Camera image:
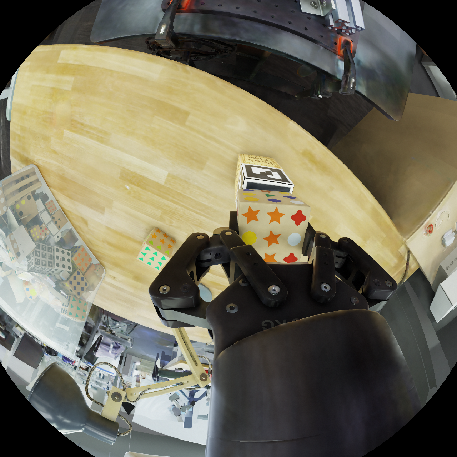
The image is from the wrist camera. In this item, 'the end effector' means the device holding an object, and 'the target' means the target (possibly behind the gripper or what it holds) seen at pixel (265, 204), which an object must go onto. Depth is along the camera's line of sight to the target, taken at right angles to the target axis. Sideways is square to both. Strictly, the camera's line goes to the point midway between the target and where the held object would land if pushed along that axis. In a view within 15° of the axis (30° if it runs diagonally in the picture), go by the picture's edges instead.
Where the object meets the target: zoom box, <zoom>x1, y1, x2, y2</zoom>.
<zoom>180, 140, 340, 300</zoom>
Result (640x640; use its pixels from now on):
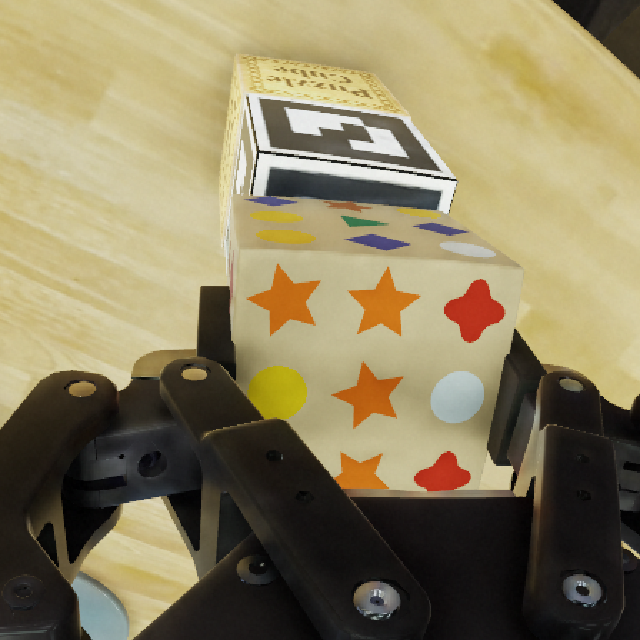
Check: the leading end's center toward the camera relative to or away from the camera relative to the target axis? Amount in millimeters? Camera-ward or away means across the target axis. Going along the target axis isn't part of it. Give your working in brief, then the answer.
Leading end at [330, 304], target at [341, 257]
Gap along the axis ≈ 11.2 mm
Pushed straight on, it lands at [324, 283]
Its miss has a component of 20.9 px away from the camera
Scale that way ≈ 3.08 px/mm
Offset = 20.9 / 3.08 = 6.8 mm
Answer: Away, 6.8 mm
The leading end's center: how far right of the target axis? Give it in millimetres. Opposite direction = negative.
-6.6
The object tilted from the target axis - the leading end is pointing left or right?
Left
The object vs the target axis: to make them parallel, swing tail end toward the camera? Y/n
No
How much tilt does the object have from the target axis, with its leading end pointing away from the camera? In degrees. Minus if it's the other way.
+14
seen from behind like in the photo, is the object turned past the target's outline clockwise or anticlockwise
anticlockwise
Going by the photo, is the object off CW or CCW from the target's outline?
It's off 4° CCW.
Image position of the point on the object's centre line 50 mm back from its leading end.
[364, 380]
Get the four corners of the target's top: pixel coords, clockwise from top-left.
[256, 150], [459, 179], [409, 347], [228, 330]
